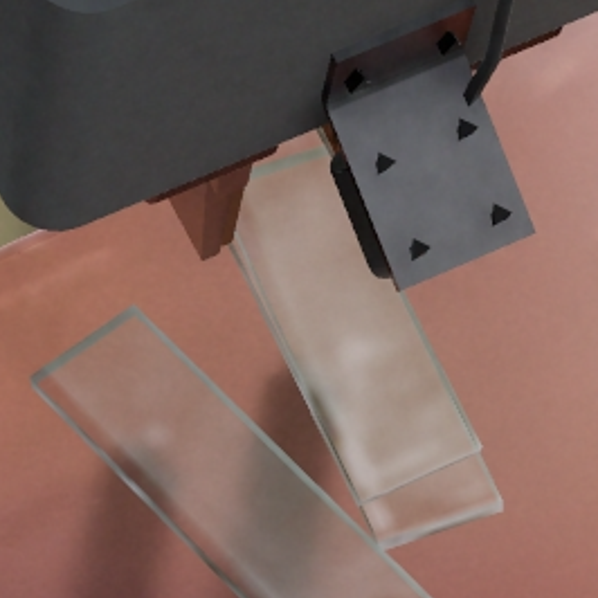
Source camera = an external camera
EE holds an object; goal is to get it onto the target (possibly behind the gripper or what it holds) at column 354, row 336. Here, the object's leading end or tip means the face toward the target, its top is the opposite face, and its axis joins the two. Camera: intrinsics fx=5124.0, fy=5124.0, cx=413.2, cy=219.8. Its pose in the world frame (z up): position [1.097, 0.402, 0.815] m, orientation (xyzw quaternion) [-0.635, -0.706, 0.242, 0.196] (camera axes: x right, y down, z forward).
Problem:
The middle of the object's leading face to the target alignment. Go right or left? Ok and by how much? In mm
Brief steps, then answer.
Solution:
Leading end at (311, 264), target at (354, 336)
Gap along the axis ≈ 20.2 mm
Pushed straight on, it lands at (316, 325)
Its miss has a component of 37.6 px left
Scale that way ≈ 5.17 px/mm
Offset = 37.6 / 5.17 = 7.3 mm
Answer: right, 7.3 mm
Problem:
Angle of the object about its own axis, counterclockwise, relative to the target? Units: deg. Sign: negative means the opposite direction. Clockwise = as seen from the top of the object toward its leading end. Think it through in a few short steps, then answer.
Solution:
Across its leading end, its midline runs from (205, 53) to (418, 480)
Matched to the target, that would run from (232, 43) to (391, 490)
So it's rolled about 7° counterclockwise
Answer: 7
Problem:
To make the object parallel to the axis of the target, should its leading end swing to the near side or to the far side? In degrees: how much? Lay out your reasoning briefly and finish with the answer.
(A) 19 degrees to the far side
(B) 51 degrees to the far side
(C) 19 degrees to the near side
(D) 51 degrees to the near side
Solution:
Leading end at (311, 264)
10 mm back along its center line: (319, 248)
If it were straight, that would be at (308, 233)
The difference has a component of 13.6 px to the near side
At about 4.27 px/mm, that's 13.6 / 4.27 = 3.2 mm
Its top leans asin(3.2 / 10) = 19° that way, so its leading end points to the far side
Answer: C
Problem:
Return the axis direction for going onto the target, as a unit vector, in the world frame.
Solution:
[0.00, 0.00, -1.00]
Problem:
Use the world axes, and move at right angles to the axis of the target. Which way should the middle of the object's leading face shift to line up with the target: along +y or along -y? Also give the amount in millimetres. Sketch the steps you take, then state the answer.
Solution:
Move right ≈ 7.3 mm, along [-0.18, 0.98, 0.00]
Move to the far side ≈ -3.3 mm, along [-0.98, -0.18, 0.00]
y: 7.3 × 0.98 + -3.3 × -0.18 = 7.7 mm
Answer: +y, 7.7 mm
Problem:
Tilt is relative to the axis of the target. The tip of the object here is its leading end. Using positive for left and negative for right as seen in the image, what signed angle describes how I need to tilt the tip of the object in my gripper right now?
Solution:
-11°
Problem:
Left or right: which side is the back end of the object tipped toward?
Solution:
Right
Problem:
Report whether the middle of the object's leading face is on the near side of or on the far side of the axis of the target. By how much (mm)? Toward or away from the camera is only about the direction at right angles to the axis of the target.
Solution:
far side, 3.3 mm
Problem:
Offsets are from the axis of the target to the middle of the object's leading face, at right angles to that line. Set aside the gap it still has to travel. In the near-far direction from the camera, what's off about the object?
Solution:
It's too far from the camera.
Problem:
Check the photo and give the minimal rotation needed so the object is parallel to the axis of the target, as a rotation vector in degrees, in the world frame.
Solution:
[14, -16, 0]
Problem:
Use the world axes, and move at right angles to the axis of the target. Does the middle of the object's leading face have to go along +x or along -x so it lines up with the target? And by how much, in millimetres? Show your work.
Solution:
Move right ≈ 7.3 mm, along [-0.18, 0.98, 0.00]
Move to the far side ≈ -3.3 mm, along [-0.98, -0.18, 0.00]
x: 7.3 × -0.18 + -3.3 × -0.98 = 1.9 mm
Answer: +x, 1.9 mm
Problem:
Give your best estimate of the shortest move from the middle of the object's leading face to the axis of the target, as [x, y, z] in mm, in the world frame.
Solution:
[1.9, 7.8, 0.0]
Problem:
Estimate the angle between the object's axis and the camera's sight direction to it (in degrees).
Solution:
20 degrees
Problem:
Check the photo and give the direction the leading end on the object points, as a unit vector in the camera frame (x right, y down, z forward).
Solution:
[-0.18, 0.31, 0.93]
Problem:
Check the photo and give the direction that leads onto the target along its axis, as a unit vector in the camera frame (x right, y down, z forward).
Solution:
[0.03, 0.59, 0.81]
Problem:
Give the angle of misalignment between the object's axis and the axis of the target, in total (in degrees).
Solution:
22 degrees
